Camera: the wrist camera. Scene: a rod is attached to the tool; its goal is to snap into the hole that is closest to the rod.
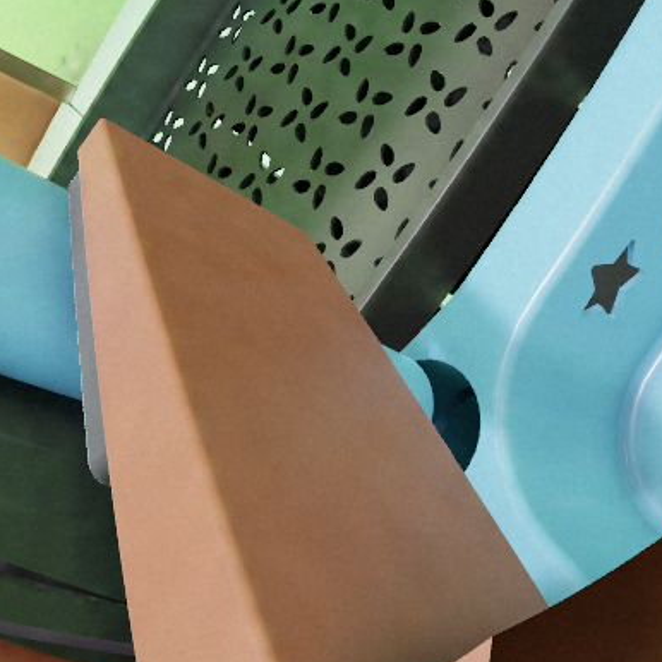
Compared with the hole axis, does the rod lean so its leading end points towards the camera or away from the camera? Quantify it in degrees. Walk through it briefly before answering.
Leading end at (386, 417)
50 mm back along its center line: (66, 296)
If it were straight, that would be at (69, 328)
The difference has a component of 14.1 px away from the camera
At about 4.65 px/mm, that's 14.1 / 4.65 = 3.0 mm
Its rear end leans asin(3.0 / 50) = 3° that way, so its leading end points towards the camera
Answer: 3 deg towards

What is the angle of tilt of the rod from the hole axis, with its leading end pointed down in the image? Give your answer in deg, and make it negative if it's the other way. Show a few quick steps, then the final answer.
Leading end at (386, 417)
50 mm back along its center line: (66, 296)
If it were straight, that would be at (69, 328)
The difference has a component of 31.2 px up in the image
At about 10.09 px/mm, that's 31.2 / 10.09 = 3.1 mm
Its rear end leans asin(3.1 / 50) = 4° that way, so its leading end points down in the image
Answer: +4

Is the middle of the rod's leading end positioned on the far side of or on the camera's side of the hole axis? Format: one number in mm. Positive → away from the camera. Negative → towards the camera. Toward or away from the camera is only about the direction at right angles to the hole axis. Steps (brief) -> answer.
Leading end at (386, 417), hole at (417, 429)
Gap along the axis ≈ 1.8 mm
Pushed straight in, it lands at (393, 419)
Its miss has a component of 25.6 px away from the camera
Scale that way ≈ 5.78 px/mm
Offset = 25.6 / 5.78 = 4.4 mm
Answer: +4.4

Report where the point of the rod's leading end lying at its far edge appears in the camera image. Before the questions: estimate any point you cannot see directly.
(342, 406)

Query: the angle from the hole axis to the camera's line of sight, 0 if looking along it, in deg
36

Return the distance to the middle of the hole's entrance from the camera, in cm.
10.8 cm

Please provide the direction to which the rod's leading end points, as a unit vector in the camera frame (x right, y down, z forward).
[0.75, 0.39, 0.54]
